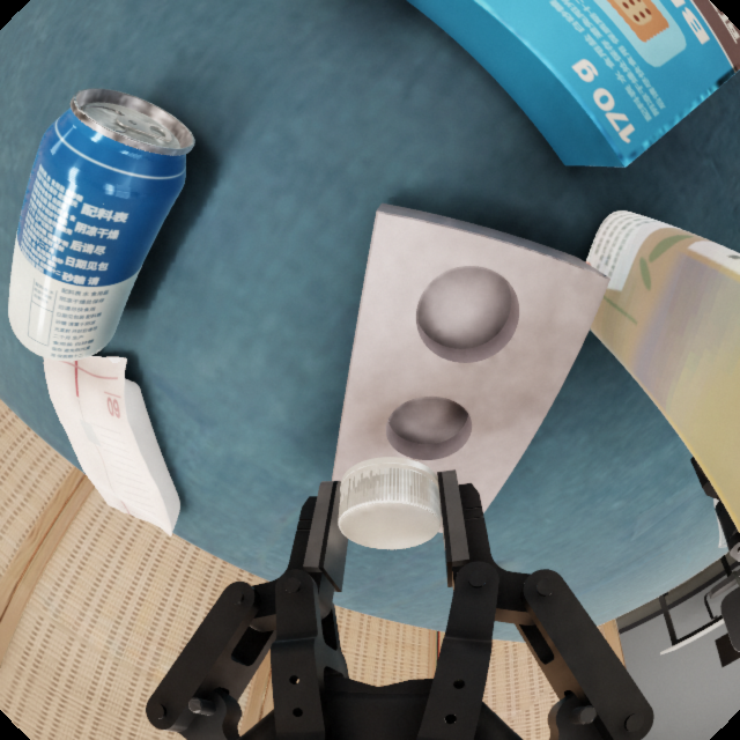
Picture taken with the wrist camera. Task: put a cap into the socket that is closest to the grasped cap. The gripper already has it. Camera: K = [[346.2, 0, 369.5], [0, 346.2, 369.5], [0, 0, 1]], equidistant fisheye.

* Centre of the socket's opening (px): (429, 431)
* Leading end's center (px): (390, 487)
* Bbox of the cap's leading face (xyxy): [341, 456, 439, 512]
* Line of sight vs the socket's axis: 43°
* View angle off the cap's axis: 55°
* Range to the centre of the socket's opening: 15.1 cm
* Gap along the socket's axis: 30 mm
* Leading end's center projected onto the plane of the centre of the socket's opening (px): (393, 433)
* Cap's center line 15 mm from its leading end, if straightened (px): (388, 521)
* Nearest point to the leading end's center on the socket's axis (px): (432, 486)
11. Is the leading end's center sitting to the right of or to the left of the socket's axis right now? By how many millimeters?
Left, 16 mm
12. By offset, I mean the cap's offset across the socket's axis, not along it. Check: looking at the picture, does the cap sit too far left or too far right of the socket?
Too far left
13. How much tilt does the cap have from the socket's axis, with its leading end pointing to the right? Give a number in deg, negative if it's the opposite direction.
-2
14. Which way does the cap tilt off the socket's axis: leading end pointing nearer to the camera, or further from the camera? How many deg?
Nearer, 3°
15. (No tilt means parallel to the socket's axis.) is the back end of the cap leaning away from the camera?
yes
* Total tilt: 3°
